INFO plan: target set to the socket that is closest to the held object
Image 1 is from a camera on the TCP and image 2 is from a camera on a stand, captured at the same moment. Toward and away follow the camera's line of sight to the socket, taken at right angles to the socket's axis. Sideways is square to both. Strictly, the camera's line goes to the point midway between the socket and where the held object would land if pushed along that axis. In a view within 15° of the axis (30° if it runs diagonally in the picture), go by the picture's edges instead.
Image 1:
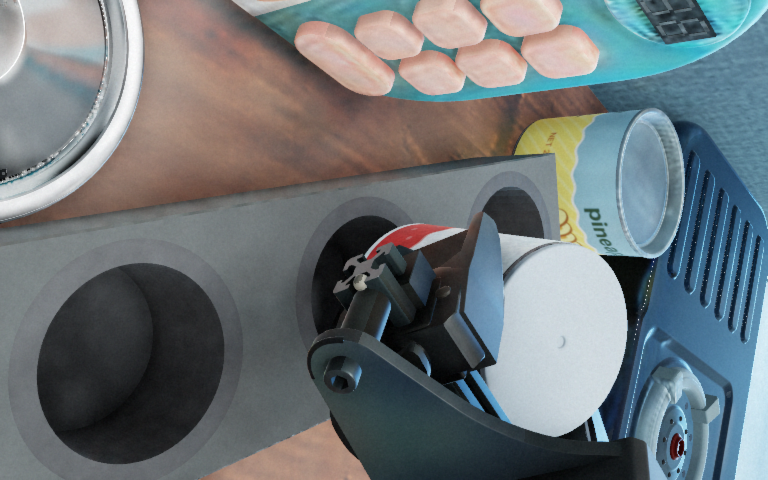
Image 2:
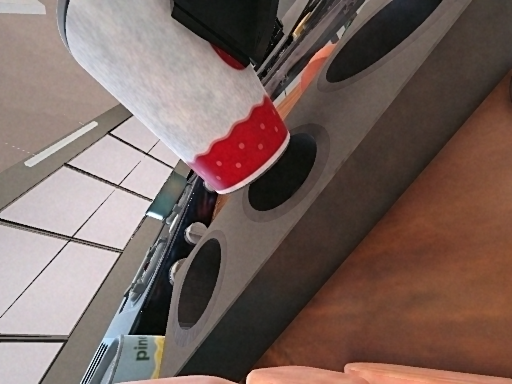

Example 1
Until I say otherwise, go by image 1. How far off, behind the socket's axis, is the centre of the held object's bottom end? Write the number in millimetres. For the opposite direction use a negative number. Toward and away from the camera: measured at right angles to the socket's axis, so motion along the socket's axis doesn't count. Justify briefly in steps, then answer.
Image 1: leading end at (412, 298), socket at (369, 291)
Image 2: leading end at (250, 161), socket at (276, 170)
Let g be the gap along the axis, d the offset away from image 1's camera, and s the offset downward in image 1
s ≈ 0.5 mm
In image 1 it looks 12.7 mm out along the axis: 0.71 g + 0.7 d = 12.7
In image 2 it looks 4.3 mm across the axis (down is positive): 0.98 d - 0.22 s = 4.3
Solving: g = 13.5 mm, d = 4.5 mm
Final answer: 4.5
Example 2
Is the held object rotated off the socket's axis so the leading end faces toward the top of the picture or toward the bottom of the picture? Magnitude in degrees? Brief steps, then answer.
Leading end at (412, 298)
50 mm back along its center line: (530, 333)
If it were straight, that would be at (563, 315)
The difference has a component of 21.1 px toward the bottom of the picture
At about 4.16 px/mm, that's 21.1 / 4.16 = 5.1 mm
Its tail end leans asin(5.1 / 50) = 6° that way, so its leading end points toward the top of the picture
Final answer: 6° up
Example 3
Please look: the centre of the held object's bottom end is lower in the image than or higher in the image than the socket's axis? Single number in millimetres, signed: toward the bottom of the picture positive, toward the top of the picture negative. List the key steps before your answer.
Leading end at (412, 298), socket at (369, 291)
Gap along the axis ≈ 13.5 mm
Pushed straight in, it lands at (379, 294)
Its miss has a component of 1.7 px toward the bottom of the picture
Scale that way ≈ 3.3 px/mm
Offset = 1.7 / 3.3 = 0.5 mm
Final answer: 0.5
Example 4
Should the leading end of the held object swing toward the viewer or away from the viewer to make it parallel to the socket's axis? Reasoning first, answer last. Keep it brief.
Leading end at (412, 298)
50 mm back along its center line: (530, 333)
If it were straight, that would be at (563, 315)
The difference has a component of 25.5 px toward the viewer
At about 2.2 px/mm, that's 25.5 / 2.2 = 11.6 mm
Its tail end leans asin(11.6 / 50) = 13° that way, so its leading end points away from the viewer
Final answer: Toward
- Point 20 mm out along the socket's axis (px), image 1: (419, 297)
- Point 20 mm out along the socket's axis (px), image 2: (246, 147)
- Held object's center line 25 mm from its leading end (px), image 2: (214, 116)
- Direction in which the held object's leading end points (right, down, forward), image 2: [0.59, 0.67, 0.46]
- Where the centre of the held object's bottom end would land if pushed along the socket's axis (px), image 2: (270, 176)
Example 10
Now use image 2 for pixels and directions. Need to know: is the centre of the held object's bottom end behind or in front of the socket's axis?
Behind
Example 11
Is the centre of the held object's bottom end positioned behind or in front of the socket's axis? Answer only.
Behind
